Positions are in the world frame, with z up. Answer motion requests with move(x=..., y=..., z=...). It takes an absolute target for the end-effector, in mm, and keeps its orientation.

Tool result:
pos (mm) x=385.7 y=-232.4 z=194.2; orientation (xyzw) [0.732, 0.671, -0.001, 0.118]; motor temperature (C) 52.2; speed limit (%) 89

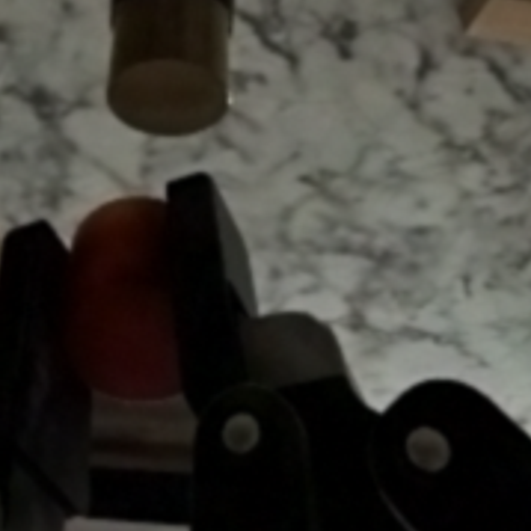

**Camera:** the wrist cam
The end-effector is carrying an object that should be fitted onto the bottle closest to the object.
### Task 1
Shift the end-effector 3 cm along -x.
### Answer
move(x=355.7, y=-232.4, z=194.2)
